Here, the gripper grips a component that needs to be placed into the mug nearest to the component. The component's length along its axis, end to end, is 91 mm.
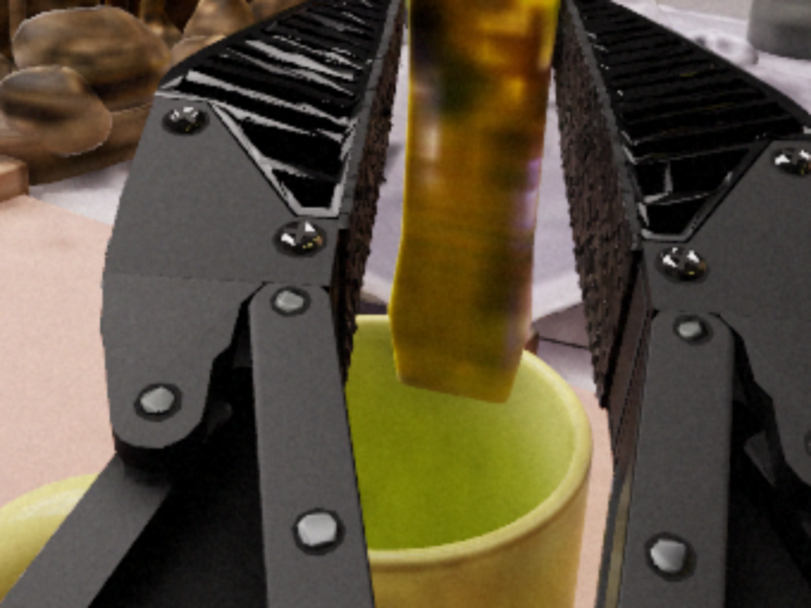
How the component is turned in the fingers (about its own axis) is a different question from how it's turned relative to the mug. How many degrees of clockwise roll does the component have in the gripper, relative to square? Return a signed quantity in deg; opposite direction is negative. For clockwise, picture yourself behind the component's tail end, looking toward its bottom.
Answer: 11

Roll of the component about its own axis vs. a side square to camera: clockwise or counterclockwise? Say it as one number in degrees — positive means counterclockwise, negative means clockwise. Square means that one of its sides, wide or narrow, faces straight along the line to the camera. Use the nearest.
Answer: -9

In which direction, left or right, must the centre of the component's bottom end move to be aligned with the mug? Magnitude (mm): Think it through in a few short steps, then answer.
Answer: Bottom at (454, 382), mug at (384, 414)
Gap along the axis ≈ 2.8 mm
Pushed straight in, it lands at (454, 395)
Its miss has a component of 69.0 px right
Scale that way ≈ 5.19 px/mm
Offset = 69.0 / 5.19 = 13.3 mm
Answer: left, 13.3 mm

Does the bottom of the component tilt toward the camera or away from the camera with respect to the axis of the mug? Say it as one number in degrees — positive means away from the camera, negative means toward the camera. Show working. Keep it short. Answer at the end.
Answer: If it were straight, the component would be seen about 58° from end-on
It's seen about 45° from end-on
Its tail end leans 58 - 45 = 13° toward the camera, so its bottom points away from the camera
Answer: 13

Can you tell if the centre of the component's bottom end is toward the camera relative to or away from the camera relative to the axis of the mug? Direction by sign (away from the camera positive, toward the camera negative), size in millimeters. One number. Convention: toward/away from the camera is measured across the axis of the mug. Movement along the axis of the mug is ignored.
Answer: 7.5

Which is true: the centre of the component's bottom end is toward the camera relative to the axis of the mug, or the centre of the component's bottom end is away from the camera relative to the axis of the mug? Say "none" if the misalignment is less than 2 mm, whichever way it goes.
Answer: away

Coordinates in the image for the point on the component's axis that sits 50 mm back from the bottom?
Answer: (469, 170)

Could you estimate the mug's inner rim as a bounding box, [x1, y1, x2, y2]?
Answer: [188, 319, 577, 546]

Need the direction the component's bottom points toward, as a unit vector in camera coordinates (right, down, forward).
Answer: [-0.04, 0.86, 0.51]

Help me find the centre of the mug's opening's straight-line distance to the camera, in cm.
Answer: 22.0 cm

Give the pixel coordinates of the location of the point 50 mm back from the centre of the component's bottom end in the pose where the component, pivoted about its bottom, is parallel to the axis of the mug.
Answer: (467, 142)

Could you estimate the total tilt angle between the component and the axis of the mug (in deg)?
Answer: 12°
